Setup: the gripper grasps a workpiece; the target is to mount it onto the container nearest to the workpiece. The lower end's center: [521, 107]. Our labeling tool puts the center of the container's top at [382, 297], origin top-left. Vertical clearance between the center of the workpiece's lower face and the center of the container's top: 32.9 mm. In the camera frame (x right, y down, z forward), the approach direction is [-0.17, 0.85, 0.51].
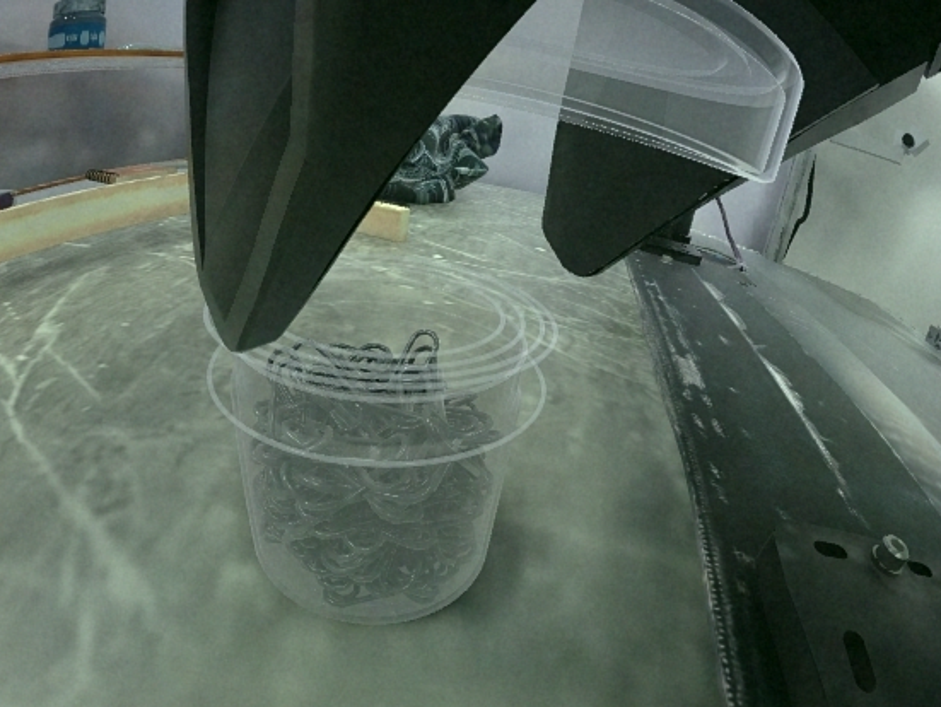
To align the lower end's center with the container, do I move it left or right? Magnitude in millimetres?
left, 15.1 mm
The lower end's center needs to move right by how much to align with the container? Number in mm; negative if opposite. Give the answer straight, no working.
-15.1
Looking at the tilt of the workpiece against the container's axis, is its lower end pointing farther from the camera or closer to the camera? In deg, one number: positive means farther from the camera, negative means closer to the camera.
3
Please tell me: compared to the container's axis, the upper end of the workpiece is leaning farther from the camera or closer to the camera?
closer
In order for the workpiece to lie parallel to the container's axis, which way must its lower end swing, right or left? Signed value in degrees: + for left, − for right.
-3
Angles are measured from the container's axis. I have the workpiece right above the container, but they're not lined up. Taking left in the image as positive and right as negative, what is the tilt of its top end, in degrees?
-3°
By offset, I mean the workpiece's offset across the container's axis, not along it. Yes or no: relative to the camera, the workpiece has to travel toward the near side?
No
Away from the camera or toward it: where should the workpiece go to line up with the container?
Away from it
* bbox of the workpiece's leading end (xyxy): [262, 68, 772, 186]
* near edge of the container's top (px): [359, 362]
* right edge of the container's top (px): [526, 315]
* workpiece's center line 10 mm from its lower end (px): [541, 29]
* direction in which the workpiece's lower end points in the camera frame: [-0.21, 0.82, 0.54]
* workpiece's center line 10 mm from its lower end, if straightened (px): [536, 28]
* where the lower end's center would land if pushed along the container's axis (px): [477, 355]
